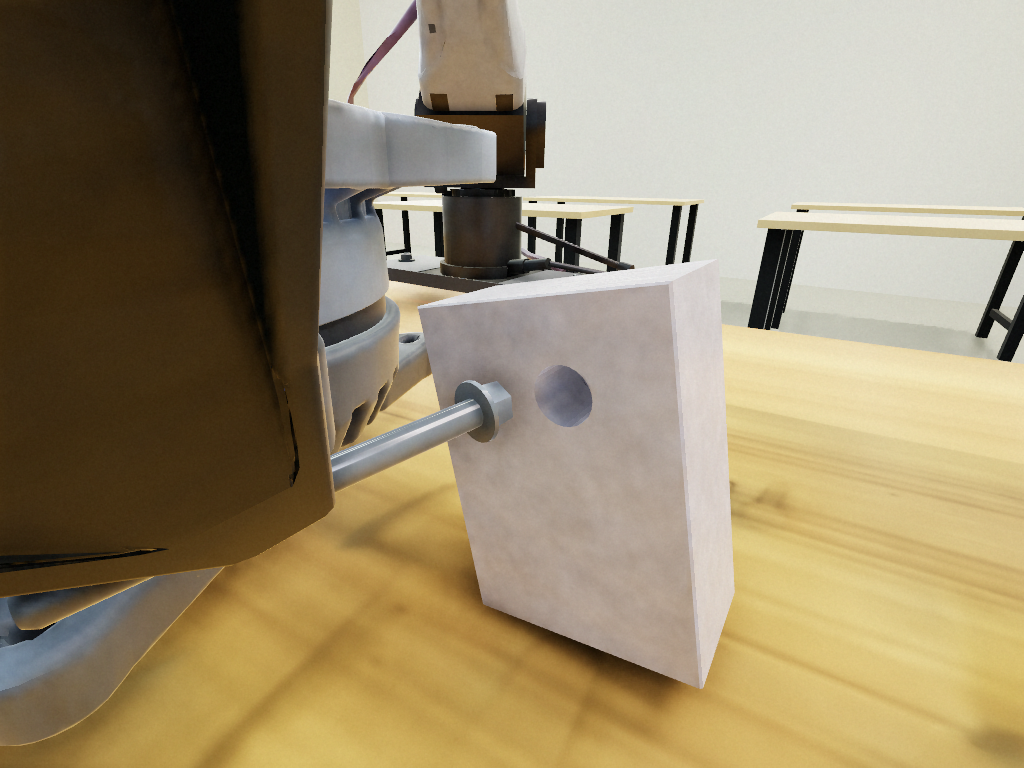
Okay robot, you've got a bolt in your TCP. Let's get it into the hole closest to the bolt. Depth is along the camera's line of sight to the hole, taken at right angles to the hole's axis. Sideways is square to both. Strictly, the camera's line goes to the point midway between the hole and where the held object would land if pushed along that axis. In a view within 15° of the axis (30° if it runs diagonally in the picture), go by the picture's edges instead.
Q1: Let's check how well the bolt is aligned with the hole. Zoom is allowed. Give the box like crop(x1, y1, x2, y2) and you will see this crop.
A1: crop(310, 170, 680, 540)
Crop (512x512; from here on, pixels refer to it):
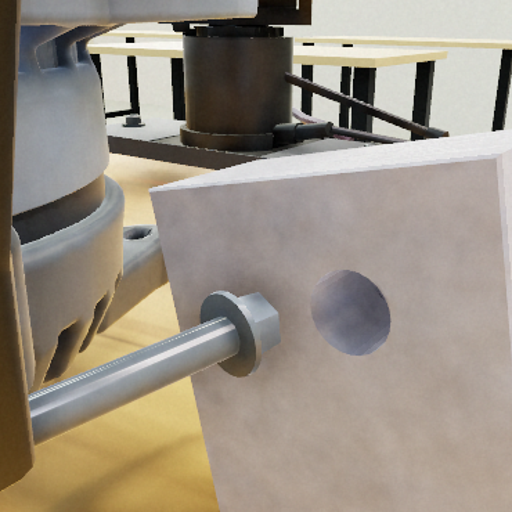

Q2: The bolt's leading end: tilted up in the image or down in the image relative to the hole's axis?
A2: down

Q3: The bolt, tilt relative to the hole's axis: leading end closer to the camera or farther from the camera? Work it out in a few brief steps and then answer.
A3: Leading end at x=264, y=319
20 mm back along its center line: x=121, y=381
If it were straight, that would be at x=147, y=388
The difference has a component of 22.0 px farther from the camera
At about 5.85 px/mm, that's 22.0 / 5.85 = 3.8 mm
Its rear end leans asin(3.8 / 20) = 11° that way, so its leading end points closer to the camera
So: closer

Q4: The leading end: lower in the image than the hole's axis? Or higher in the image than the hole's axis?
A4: higher

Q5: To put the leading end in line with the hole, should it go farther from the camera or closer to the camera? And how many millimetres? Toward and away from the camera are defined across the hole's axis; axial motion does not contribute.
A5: closer, 4.4 mm

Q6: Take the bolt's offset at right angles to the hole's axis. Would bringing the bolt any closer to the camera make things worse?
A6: No

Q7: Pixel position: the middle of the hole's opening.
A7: x=349, y=313

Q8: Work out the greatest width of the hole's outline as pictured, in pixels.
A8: 92 px

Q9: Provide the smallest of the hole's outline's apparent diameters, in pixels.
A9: 74 px

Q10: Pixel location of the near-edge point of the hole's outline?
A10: x=382, y=293

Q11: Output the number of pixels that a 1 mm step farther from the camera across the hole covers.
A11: 6.3

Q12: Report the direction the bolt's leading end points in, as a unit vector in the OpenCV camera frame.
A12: [0.73, -0.30, 0.62]

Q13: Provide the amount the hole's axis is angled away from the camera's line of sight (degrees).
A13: 36°

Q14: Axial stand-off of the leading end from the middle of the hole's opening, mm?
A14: 9.4 mm

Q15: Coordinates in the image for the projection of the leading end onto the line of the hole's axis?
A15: x=310, y=340

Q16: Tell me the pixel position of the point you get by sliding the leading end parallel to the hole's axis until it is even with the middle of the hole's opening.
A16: x=306, y=295

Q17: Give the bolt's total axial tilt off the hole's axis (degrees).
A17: 12°
